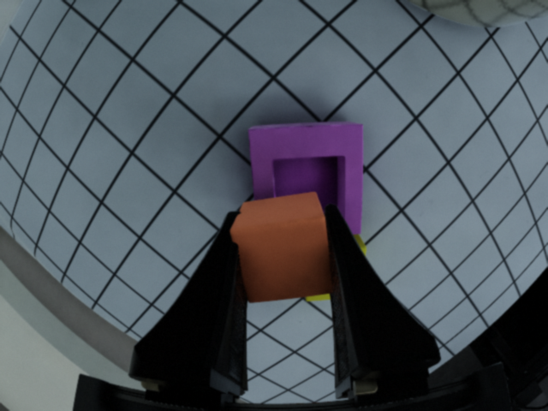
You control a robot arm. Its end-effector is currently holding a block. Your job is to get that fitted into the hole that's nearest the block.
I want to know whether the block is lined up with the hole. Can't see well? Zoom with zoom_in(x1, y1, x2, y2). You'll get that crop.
zoom_in(180, 120, 410, 350)
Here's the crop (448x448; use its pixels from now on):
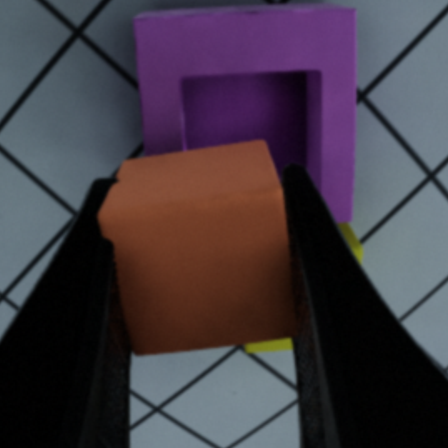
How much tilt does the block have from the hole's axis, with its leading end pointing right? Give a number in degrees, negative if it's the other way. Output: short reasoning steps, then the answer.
Leading end at [203, 213]
30 mm back along its center line: [202, 273]
If it were straight, that would be at [206, 275]
The difference has a component of 3.4 px left
At about 5.09 px/mm, that's 3.4 / 5.09 = 0.7 mm
Its rear end leans asin(0.7 / 30) = 1° that way, so its leading end points right
Answer: 1
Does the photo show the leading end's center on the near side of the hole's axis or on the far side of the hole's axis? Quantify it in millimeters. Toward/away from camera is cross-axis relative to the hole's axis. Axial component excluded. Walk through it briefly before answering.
Leading end at [203, 213], hole at [253, 140]
Gap along the axis ≈ 10.6 mm
Pushed straight in, it lands at [203, 197]
Its miss has a component of 47.3 px to the far side
Scale that way ≈ 3.64 px/mm
Offset = 47.3 / 3.64 = 13.0 mm
Answer: Far side, 13.0 mm
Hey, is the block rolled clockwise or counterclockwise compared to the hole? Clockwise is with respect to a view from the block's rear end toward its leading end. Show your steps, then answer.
Across its leading end, its midline runs from [135, 222] to [273, 203]
Matched to the hole, that would run from [134, 216] to [273, 210]
So it's rolled about 6° counterclockwise
Answer: Counterclockwise
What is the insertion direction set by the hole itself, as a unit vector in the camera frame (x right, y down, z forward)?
[0.02, -0.33, 0.94]
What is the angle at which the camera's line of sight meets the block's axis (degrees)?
23 deg
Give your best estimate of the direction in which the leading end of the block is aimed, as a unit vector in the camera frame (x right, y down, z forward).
[0.05, -0.31, 0.95]
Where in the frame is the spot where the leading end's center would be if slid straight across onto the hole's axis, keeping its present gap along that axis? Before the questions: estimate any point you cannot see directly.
[257, 153]
